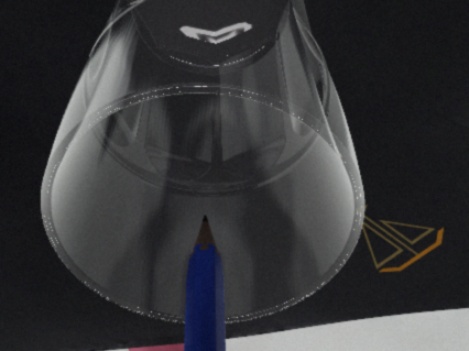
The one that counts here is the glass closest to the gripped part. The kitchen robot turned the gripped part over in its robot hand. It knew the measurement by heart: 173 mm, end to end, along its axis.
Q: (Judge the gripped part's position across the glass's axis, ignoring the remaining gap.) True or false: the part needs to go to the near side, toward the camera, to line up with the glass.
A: False

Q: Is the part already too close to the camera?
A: Yes

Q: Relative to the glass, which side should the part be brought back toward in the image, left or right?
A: Left

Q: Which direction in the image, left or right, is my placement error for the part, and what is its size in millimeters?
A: Right, 0.6 mm

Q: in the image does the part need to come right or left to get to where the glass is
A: left

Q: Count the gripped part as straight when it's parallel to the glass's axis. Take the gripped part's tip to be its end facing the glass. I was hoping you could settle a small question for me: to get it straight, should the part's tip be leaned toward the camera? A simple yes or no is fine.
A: Yes

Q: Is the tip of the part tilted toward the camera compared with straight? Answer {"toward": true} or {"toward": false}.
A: {"toward": false}
